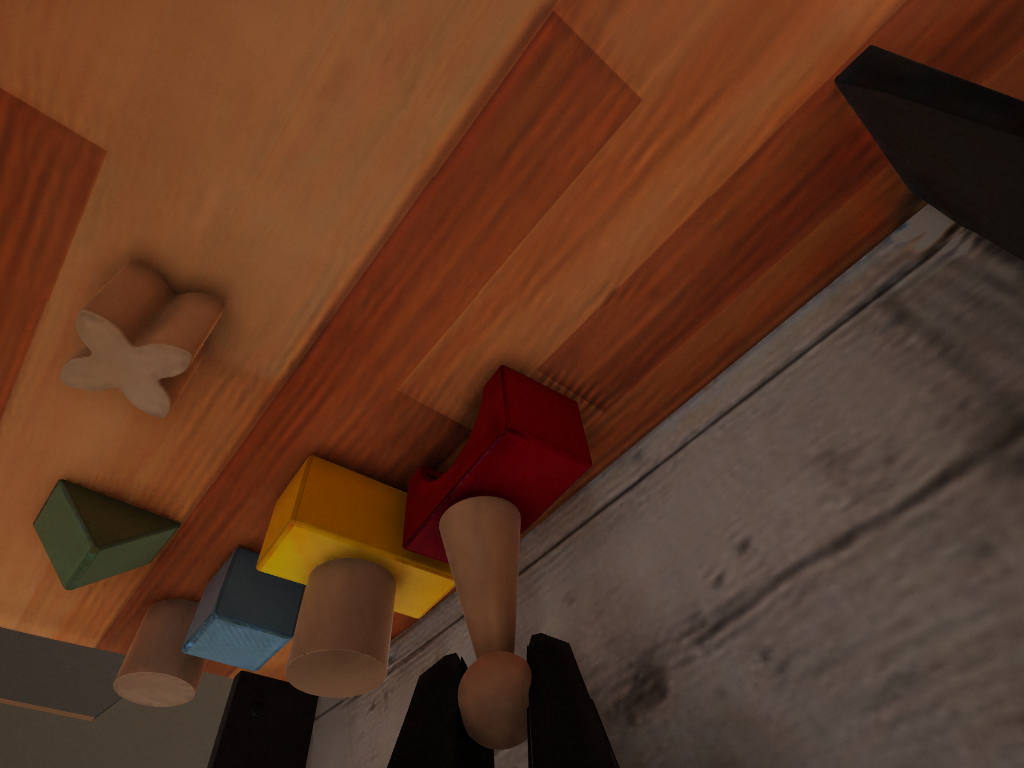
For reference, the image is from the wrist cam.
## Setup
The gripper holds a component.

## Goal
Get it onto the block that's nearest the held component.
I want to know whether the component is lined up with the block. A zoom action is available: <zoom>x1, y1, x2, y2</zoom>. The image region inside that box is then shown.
<zoom>270, 238, 800, 768</zoom>
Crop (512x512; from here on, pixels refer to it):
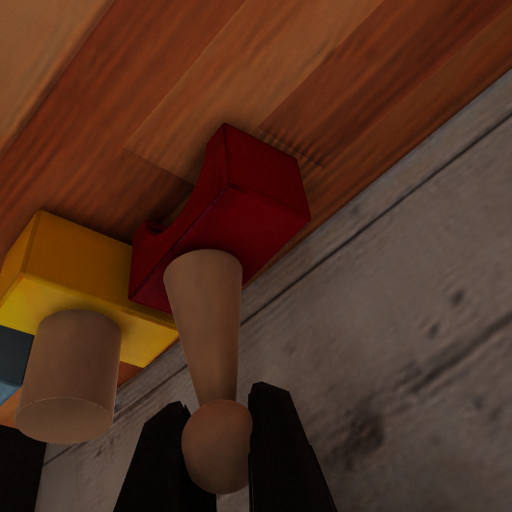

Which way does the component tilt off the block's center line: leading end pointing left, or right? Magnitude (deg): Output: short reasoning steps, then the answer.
Leading end at (202, 274)
50 mm back along its center line: (222, 444)
If it were straight, that would be at (209, 443)
The difference has a component of 13.3 px right
At about 4.2 px/mm, that's 13.3 / 4.2 = 3.2 mm
Its tail end leans asin(3.2 / 50) = 4° that way, so its leading end points left
=> 4 degrees left

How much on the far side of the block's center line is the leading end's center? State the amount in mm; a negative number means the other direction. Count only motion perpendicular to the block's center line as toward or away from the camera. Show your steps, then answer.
Leading end at (202, 274), block at (215, 263)
Gap along the axis ≈ 2.3 mm
Pushed straight on, it lands at (202, 268)
Its miss has a component of 4.1 px farther from the camera
Scale that way ≈ 2.09 px/mm
Offset = 4.1 / 2.09 = 2.0 mm
=> 2.0
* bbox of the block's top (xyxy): [125, 182, 313, 326]
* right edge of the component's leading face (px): (241, 269)
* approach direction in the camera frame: [-0.07, -0.62, 0.78]
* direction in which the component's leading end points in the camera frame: [-0.14, -0.63, 0.76]
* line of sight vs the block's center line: 50 degrees
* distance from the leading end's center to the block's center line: 4.4 mm
